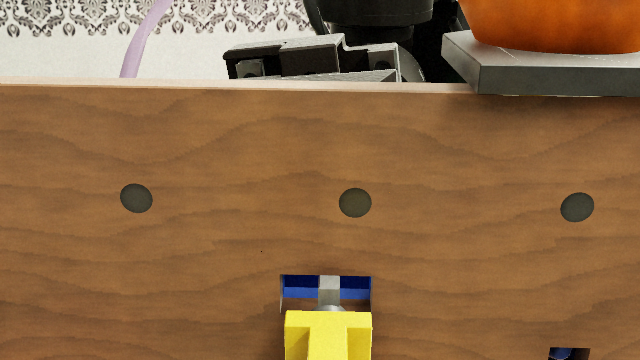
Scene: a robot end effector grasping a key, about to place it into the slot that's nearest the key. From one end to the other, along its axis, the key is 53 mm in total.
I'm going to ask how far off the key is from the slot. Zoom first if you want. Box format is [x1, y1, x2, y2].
[230, 160, 430, 360]
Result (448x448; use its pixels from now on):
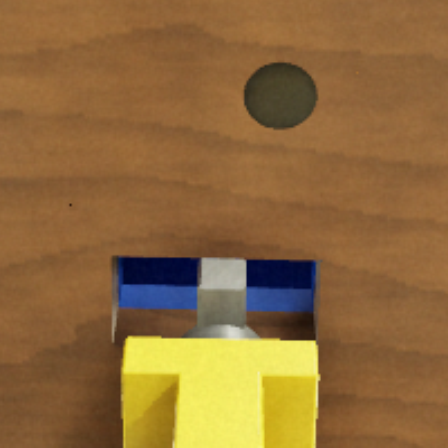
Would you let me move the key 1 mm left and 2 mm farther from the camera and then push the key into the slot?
Not yet. That move goes the wrong way. Swing the key's tail end 6° closer to the camera, pivoting on its leading end. Shift the key 1 mm left and 2 mm closer to the camera. Then push it straight in.
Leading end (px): (221,330)
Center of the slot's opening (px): (215,303)
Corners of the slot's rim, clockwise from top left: (111,257), (320,262), (316,348), (113,343)
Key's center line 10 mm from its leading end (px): (219,412)
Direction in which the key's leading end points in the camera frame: [0.02, -0.48, 0.88]
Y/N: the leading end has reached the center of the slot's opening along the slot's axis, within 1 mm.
Yes
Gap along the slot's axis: 1 mm
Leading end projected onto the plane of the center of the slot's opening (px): (221,324)
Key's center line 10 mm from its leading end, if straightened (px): (219,403)
